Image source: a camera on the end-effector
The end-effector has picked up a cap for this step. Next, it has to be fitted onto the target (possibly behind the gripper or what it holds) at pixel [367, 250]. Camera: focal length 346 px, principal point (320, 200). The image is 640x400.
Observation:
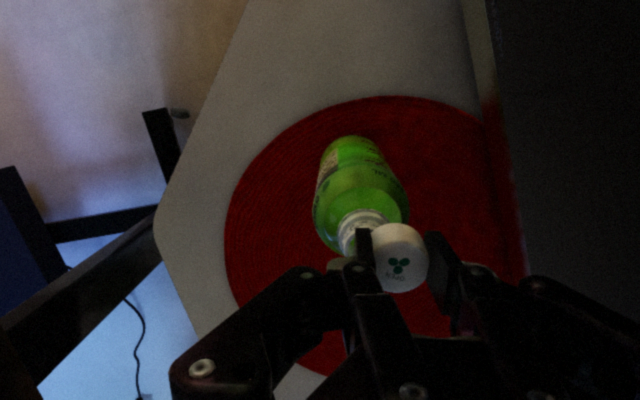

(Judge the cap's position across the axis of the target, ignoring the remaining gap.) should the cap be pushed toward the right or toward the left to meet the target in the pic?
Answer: toward the left
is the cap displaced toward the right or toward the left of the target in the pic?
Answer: toward the right
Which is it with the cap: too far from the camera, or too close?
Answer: Too close to the camera, 1.0 mm.
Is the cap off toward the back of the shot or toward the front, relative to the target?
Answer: Toward the front
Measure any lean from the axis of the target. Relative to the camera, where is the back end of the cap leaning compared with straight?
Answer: Away from the camera
